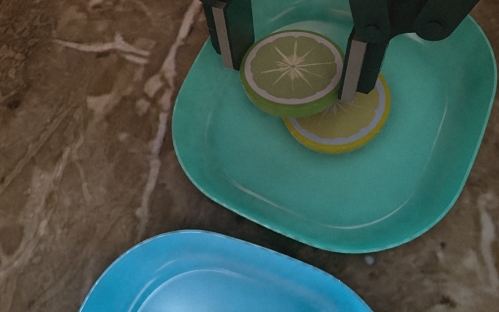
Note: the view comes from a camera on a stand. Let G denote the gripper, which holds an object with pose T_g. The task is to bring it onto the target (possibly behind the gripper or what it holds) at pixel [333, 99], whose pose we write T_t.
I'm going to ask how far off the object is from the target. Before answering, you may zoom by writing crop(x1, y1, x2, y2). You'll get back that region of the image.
crop(120, 0, 430, 310)
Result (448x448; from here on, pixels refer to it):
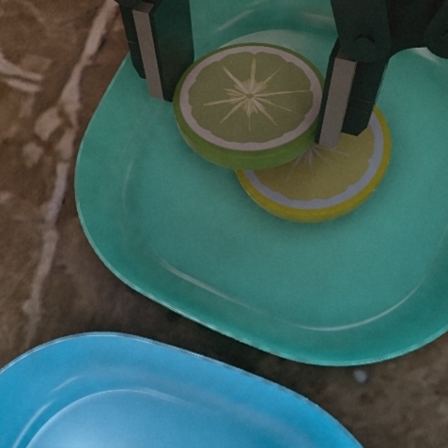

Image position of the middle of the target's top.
(308, 143)

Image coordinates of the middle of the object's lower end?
(249, 113)

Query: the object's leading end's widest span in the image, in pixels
146

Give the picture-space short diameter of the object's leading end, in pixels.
109

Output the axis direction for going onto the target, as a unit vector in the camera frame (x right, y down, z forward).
[0.20, 0.35, 0.92]

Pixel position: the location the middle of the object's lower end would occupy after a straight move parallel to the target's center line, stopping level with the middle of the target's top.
(251, 121)

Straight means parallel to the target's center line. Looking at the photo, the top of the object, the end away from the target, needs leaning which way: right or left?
left

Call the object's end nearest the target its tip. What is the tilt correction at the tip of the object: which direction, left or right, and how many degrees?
Right, 6°

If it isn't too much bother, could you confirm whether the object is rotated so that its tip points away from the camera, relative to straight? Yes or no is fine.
No

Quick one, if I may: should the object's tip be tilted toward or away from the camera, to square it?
Away

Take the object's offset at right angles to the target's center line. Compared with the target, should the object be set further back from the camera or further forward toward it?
Further forward

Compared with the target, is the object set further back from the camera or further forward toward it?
Further back
